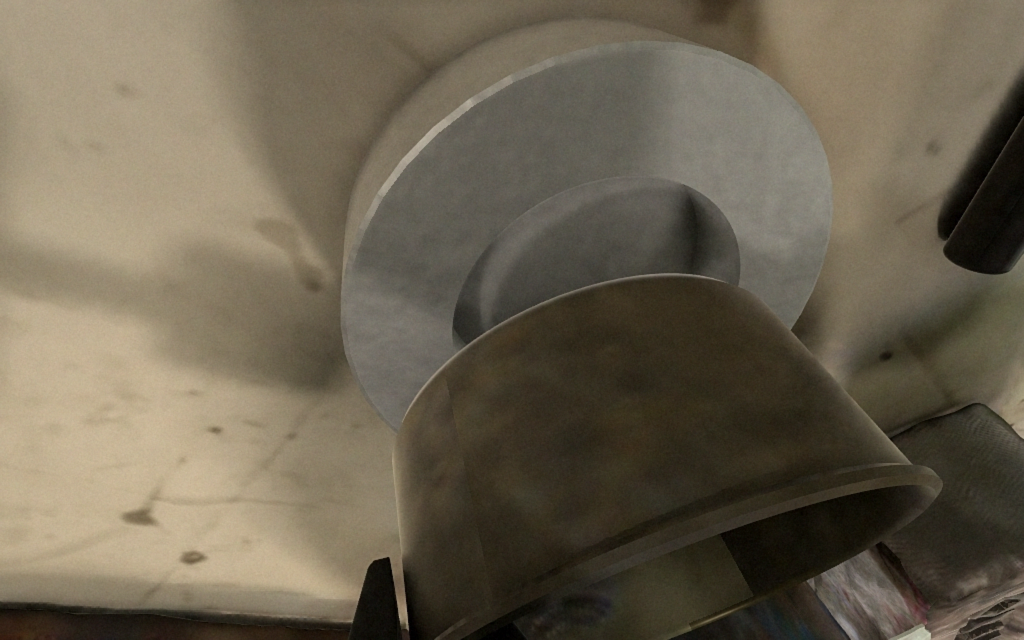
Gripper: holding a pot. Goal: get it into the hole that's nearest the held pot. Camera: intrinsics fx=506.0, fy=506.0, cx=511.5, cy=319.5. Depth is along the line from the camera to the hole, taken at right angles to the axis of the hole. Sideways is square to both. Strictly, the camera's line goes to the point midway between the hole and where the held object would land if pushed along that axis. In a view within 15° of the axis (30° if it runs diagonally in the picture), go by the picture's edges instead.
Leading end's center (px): [585, 409]
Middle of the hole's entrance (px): [600, 320]
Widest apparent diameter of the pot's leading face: 387 px
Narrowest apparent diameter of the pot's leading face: 188 px
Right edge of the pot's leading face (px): [760, 326]
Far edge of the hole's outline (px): [640, 402]
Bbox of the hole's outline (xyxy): [452, 176, 740, 422]
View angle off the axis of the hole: 44 degrees

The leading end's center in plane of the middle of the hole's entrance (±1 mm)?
No
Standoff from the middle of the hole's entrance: 34.9 mm
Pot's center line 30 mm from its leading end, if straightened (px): [646, 543]
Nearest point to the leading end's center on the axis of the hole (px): [657, 413]
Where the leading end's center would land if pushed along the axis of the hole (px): [540, 311]

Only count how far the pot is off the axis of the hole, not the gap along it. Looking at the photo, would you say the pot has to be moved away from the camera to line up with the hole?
Yes

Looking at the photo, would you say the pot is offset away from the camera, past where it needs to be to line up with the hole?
No

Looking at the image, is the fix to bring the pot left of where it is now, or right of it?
The fix is to bring it right.

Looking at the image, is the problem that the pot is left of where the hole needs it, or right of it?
It's left of it.

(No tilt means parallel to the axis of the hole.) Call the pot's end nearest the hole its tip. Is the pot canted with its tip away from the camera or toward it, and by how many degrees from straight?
Tip toward the camera, 11°

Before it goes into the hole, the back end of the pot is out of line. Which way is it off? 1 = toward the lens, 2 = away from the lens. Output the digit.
2
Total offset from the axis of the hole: 18.4 mm
